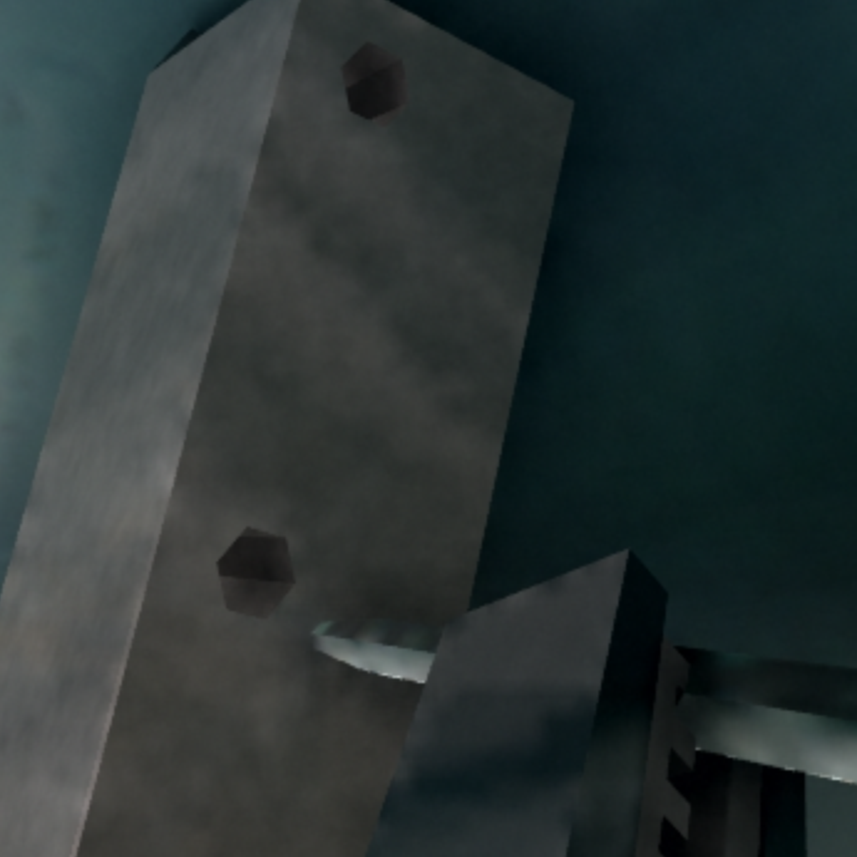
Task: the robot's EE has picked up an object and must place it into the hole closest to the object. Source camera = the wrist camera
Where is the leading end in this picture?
(323, 637)
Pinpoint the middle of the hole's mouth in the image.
(256, 573)
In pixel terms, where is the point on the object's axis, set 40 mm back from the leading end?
(698, 697)
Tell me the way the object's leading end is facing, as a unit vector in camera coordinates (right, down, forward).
[-0.51, 0.07, 0.86]
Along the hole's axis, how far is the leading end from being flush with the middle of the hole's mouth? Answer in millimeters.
2 mm
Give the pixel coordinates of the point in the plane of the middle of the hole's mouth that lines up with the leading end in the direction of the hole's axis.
(313, 635)
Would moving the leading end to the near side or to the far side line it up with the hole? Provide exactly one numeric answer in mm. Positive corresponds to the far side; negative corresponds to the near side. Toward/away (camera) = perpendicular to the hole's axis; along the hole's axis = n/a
-6
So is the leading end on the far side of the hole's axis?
Yes
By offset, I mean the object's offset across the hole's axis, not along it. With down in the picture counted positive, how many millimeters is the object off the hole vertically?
4 mm
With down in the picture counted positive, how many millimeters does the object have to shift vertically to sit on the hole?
-4 mm
